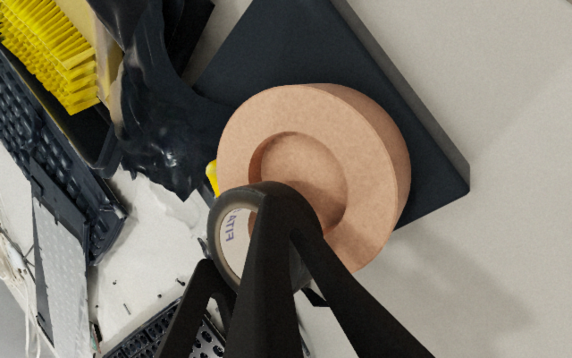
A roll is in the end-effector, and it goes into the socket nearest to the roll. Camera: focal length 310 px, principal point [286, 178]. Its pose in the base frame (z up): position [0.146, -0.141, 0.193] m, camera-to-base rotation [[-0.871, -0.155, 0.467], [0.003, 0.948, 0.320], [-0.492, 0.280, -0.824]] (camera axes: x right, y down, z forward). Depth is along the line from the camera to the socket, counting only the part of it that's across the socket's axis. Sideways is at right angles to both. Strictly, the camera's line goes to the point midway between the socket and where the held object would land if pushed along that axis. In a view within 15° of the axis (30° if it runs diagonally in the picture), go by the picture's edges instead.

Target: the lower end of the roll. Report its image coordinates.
[274, 237]
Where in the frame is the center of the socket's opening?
[292, 190]
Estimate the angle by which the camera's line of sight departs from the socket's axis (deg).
34.5
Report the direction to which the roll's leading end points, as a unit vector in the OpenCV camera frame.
[0.57, -0.17, 0.81]
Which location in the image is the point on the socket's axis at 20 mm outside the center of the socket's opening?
[268, 205]
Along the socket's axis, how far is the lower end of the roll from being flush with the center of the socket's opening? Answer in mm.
10.6 mm
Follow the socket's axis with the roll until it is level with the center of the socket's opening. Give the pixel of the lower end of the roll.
[285, 227]
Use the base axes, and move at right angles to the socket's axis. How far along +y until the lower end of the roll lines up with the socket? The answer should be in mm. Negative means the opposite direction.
-19.8
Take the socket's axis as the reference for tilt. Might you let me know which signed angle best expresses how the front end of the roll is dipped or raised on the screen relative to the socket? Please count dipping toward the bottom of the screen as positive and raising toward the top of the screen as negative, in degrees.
+7.7°
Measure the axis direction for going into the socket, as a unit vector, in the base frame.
[0.00, 0.00, -1.00]
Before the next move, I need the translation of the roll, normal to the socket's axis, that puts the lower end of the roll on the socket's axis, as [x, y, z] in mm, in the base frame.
[-3.7, -19.8, 0.0]
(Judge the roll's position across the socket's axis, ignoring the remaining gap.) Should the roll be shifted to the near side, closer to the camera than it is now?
Yes
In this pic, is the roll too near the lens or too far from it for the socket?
Too far
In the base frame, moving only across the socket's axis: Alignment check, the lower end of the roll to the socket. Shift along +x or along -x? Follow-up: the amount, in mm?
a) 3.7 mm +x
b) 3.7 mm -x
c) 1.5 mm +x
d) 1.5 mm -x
b
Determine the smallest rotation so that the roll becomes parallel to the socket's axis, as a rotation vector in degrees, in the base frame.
[-6, -5, 0]
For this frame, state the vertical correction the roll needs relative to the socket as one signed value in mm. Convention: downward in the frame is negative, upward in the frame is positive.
+12.0 mm
